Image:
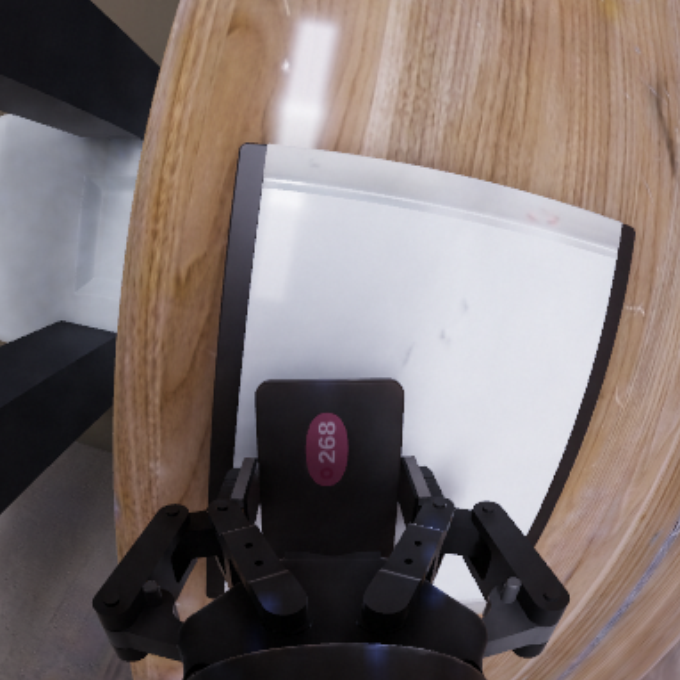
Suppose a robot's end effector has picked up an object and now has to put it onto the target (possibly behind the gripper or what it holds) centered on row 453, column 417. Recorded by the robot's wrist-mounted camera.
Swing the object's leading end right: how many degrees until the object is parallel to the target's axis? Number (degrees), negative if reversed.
1
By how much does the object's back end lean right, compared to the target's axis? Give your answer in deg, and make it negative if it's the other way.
1
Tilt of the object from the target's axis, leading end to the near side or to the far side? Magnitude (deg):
far side, 7°
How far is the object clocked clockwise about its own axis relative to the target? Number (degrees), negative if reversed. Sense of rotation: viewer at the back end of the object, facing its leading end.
-9
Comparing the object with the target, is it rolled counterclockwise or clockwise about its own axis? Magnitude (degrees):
counterclockwise, 9°
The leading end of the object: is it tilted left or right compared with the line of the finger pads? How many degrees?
Can't tell exactly from this view: probably between 13° left and 17° right. I'd look again from closer, or from another side.
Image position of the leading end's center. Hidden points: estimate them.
(329, 477)
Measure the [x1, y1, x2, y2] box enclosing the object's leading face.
[255, 376, 402, 555]
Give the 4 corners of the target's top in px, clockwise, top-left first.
(239, 140), (637, 227), (497, 612), (204, 598)
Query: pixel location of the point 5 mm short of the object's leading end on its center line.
(329, 481)
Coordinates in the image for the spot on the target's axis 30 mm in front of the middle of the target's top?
(430, 485)
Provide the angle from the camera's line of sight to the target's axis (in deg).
34°
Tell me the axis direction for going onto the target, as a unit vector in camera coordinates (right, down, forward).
[0.05, -0.22, 0.97]
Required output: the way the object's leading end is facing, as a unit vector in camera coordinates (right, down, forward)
[0.06, -0.10, 0.99]
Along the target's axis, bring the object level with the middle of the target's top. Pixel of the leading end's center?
(328, 455)
